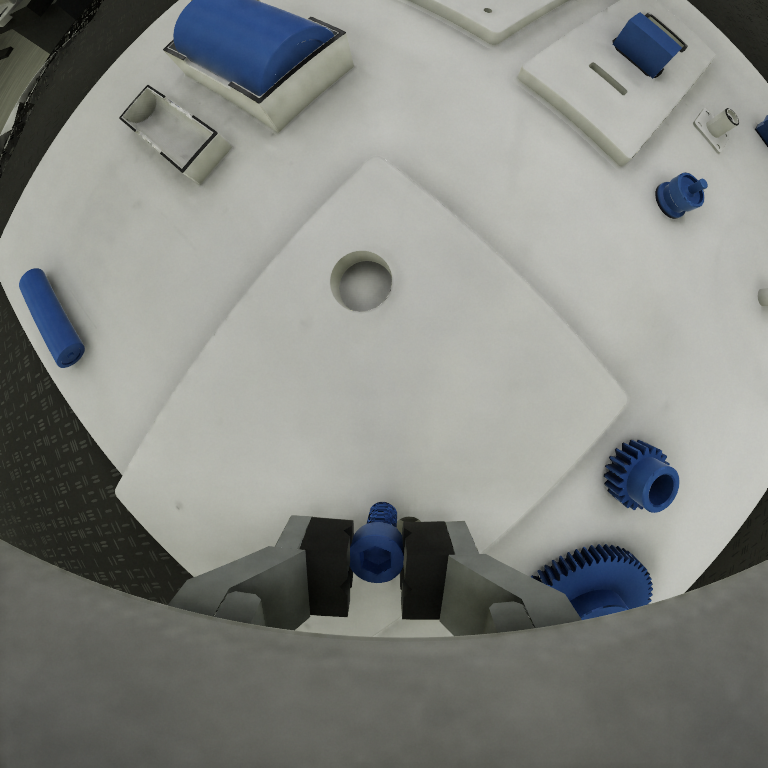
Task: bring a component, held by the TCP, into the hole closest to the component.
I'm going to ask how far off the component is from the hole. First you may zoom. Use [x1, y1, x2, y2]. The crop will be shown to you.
[300, 460, 450, 610]
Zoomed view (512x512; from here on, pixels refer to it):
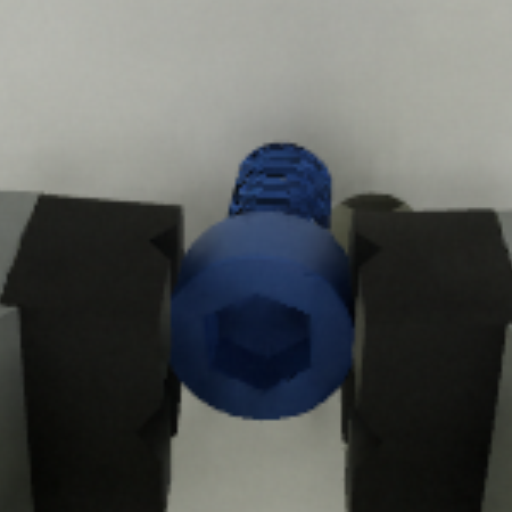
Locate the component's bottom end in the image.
[284, 184]
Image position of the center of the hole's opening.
[372, 239]
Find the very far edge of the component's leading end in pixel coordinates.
[281, 228]
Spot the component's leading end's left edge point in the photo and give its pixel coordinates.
[236, 180]
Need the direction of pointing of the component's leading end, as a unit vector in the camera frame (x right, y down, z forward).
[0.06, -0.04, 1.00]
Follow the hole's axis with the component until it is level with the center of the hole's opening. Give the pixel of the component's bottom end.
[285, 177]
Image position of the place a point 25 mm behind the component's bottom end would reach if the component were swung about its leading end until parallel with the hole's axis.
[258, 343]
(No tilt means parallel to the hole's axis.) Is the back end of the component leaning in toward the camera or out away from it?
toward
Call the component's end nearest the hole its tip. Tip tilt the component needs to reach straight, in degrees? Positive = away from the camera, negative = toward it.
-4°
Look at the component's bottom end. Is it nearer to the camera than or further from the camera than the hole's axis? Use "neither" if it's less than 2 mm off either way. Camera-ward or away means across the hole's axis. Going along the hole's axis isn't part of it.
nearer
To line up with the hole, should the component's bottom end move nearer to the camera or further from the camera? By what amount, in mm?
further, 5.5 mm
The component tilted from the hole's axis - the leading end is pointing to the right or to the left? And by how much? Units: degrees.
0 deg
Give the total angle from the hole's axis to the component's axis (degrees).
4 deg
